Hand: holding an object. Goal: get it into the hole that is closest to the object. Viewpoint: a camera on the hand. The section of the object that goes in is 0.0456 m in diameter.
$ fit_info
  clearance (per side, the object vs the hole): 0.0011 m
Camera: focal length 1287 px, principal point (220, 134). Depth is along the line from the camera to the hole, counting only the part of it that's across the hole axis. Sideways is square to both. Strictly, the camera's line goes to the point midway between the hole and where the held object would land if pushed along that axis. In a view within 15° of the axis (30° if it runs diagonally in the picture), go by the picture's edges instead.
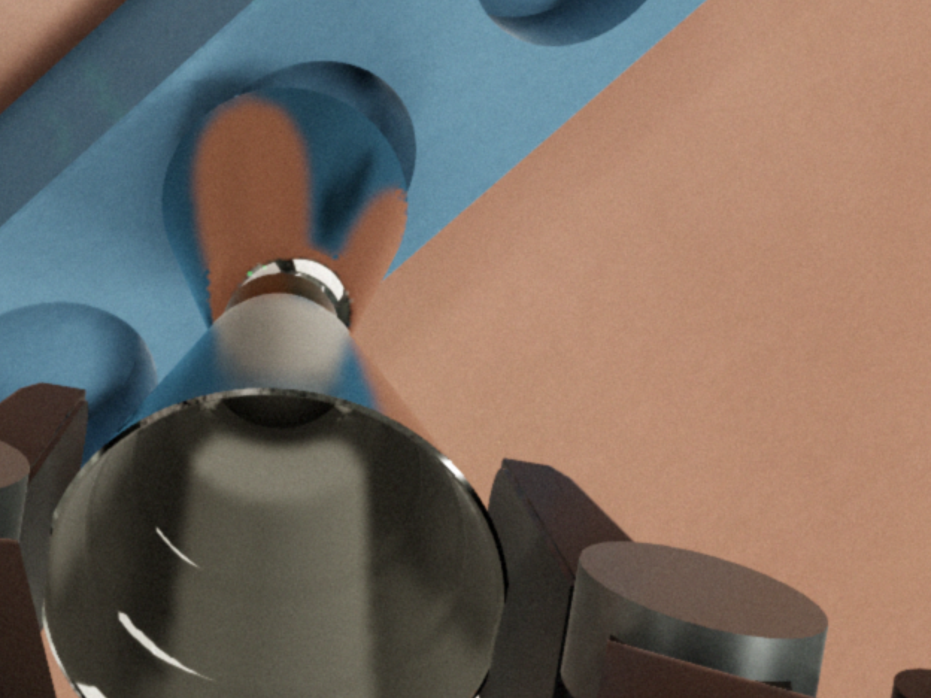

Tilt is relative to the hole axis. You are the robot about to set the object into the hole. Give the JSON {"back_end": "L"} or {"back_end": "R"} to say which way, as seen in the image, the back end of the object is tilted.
{"back_end": "L"}
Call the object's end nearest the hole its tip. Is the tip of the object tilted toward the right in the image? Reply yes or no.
yes
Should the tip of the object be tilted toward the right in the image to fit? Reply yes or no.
no
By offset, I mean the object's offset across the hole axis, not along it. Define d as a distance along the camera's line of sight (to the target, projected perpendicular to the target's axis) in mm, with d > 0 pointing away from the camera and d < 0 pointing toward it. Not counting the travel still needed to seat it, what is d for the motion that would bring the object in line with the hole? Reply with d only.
8.5
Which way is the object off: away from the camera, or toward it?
toward
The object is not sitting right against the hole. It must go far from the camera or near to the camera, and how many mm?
Far from the camera, by 8.5 mm.
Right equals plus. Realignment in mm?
7.4 mm
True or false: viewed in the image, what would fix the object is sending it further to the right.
True
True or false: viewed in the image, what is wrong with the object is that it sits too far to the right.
False
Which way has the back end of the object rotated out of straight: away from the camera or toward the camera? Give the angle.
Toward the camera, 18.8°
